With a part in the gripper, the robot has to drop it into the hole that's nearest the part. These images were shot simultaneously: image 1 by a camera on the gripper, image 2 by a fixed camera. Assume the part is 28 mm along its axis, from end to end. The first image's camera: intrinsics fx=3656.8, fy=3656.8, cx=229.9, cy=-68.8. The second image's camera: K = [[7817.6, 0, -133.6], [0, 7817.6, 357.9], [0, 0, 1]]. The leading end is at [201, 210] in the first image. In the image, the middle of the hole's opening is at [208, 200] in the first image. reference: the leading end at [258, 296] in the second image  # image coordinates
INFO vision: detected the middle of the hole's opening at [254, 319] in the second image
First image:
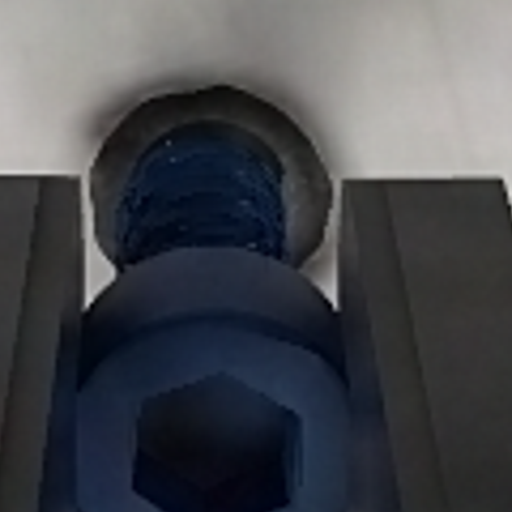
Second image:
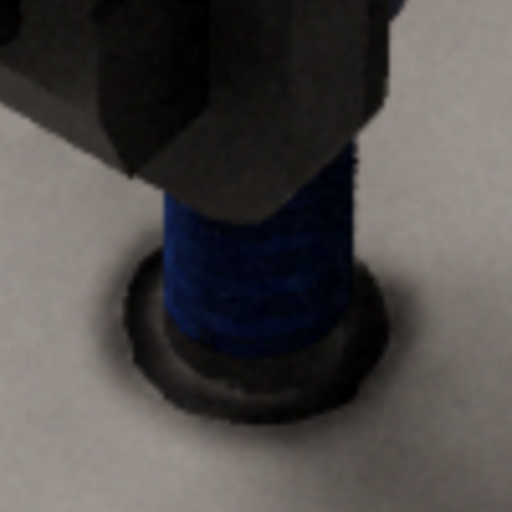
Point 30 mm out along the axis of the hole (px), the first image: [214, 381]
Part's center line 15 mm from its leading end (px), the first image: [207, 331]
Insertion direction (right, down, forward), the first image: [-0.01, -0.17, 0.98]
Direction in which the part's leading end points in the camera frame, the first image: [-0.03, -0.29, 0.96]
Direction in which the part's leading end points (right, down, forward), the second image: [0.03, 0.67, 0.74]
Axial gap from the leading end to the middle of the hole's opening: 1.1 mm
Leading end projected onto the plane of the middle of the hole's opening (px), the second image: [255, 311]
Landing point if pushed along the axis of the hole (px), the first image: [200, 205]
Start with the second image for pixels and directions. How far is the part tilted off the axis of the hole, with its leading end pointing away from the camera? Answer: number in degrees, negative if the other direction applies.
-3
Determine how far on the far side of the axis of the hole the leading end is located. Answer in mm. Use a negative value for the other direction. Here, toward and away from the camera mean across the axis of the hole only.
0.5
